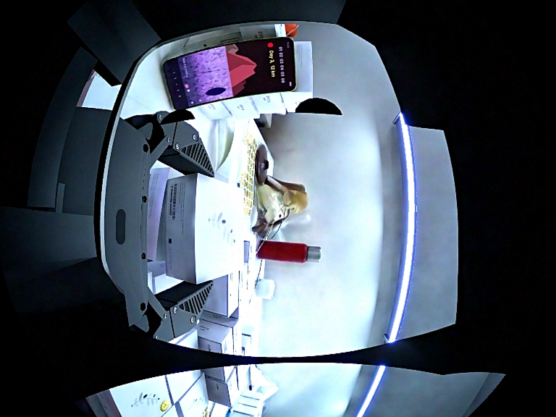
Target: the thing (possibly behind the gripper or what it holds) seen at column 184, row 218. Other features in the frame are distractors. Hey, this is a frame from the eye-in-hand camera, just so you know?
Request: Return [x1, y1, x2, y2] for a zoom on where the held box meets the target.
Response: [100, 80, 320, 300]
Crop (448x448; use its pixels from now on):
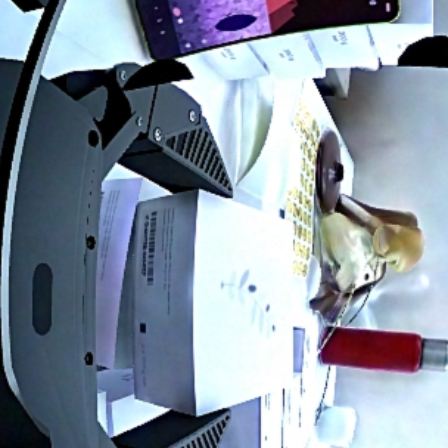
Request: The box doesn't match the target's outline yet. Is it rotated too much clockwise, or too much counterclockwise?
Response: It's rotated too much counterclockwise.
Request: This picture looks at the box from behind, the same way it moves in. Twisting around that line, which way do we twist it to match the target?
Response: Clockwise.
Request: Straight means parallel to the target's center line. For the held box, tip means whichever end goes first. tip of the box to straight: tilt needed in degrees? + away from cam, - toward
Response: -11.6°
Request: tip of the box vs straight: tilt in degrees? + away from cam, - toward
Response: +11.6°
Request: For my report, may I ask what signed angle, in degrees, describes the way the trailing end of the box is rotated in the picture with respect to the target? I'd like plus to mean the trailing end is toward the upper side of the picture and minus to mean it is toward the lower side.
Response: +4.3°
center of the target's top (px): x=171, y=282
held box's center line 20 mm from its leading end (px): x=214, y=302
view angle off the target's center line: 53.3°
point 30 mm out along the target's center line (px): x=212, y=287
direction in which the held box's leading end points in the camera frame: [-0.94, 0.04, 0.35]
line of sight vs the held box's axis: 44.6°
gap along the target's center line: 0.0145 m
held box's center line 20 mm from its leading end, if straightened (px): x=217, y=305
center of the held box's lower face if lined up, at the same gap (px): x=190, y=285
